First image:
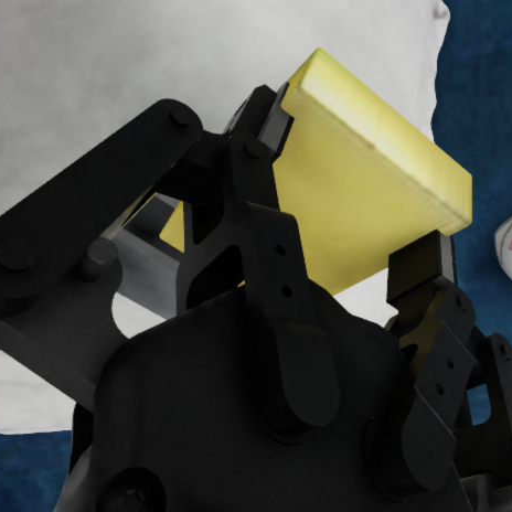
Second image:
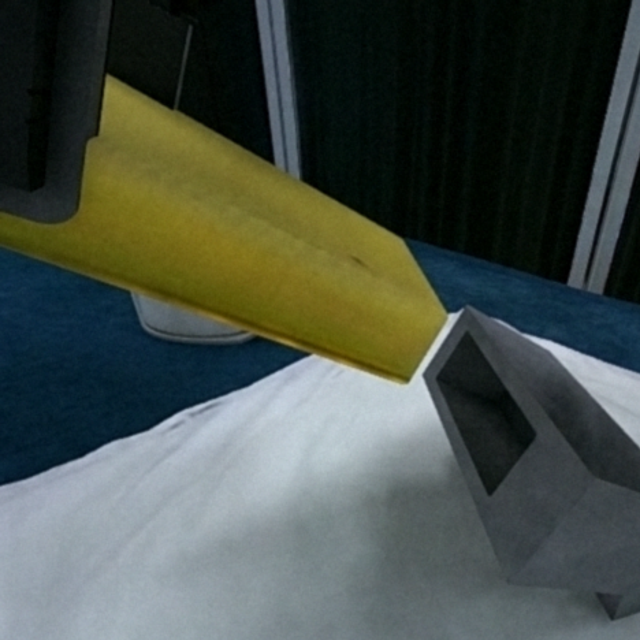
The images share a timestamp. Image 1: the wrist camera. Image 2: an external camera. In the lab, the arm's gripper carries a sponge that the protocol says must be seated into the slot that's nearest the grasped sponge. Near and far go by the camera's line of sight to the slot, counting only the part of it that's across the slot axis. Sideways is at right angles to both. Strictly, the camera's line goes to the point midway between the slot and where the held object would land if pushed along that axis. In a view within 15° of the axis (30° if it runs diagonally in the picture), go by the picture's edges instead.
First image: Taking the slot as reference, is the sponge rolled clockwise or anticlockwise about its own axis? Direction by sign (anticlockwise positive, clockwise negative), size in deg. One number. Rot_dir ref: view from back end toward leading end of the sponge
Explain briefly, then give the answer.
Across its leading end, its midline runs from (169, 217) to (295, 298)
Matched to the slot, that would run from (168, 218) to (296, 297)
So it's rolled about 1° clockwise
Answer: -1
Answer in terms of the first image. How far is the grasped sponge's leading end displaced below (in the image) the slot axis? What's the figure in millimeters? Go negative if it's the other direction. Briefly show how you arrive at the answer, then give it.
Leading end at (235, 259), slot at (186, 240)
Gap along the axis ≈ 33.9 mm
Pushed straight in, it lands at (202, 283)
Its miss has a component of 43.2 px toward the bottom of the picture
Scale that way ≈ 1.97 px/mm
Offset = 43.2 / 1.97 = 21.9 mm
Answer: 21.9
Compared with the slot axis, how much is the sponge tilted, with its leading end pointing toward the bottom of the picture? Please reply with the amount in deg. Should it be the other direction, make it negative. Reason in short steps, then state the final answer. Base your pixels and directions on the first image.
Leading end at (235, 259)
50 mm back along its center line: (298, 211)
If it were straight, that would be at (300, 214)
The difference has a component of 3.4 px toward the top of the picture
At about 2.6 px/mm, that's 3.4 / 2.6 = 1.3 mm
Its back end leans asin(1.3 / 50) = 1° that way, so its leading end points toward the bottom of the picture
Answer: 1
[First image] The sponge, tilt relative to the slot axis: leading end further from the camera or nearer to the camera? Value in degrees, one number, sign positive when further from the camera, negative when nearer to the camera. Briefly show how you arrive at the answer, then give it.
If it were straight, the sponge would be seen about 36° from end-on
It's seen about 37° from end-on
Its back end leans 37 - 36 = 1° further from the camera, so its leading end points nearer to the camera
Answer: -1
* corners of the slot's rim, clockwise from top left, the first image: (136, 184), (250, 256), (235, 295), (111, 221)
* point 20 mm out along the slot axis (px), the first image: (204, 225)
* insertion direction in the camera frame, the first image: [-0.59, 0.44, 0.68]
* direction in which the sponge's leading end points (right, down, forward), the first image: [-0.58, 0.47, 0.66]
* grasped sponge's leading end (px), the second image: (405, 302)
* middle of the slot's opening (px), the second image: (476, 401)
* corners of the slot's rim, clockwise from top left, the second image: (467, 329), (537, 434), (489, 498), (435, 378)
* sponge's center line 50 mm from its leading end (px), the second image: (231, 219)
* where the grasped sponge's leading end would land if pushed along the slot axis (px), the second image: (486, 343)
